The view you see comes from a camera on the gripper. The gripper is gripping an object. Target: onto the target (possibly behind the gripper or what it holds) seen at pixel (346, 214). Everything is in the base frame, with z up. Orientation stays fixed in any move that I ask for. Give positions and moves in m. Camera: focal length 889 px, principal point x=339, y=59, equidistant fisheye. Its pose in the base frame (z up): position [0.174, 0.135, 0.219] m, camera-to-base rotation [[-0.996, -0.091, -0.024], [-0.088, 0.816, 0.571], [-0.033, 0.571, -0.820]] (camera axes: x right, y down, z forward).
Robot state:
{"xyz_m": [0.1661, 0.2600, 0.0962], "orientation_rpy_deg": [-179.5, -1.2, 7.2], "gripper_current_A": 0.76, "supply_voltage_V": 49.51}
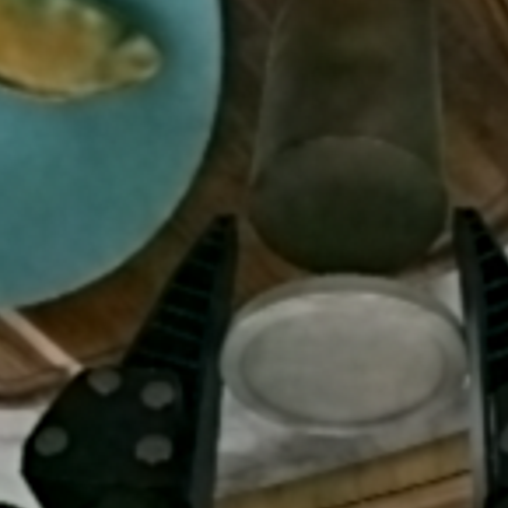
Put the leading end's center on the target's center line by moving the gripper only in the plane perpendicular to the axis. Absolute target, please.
[0.1670, 0.2555, 0.0962]
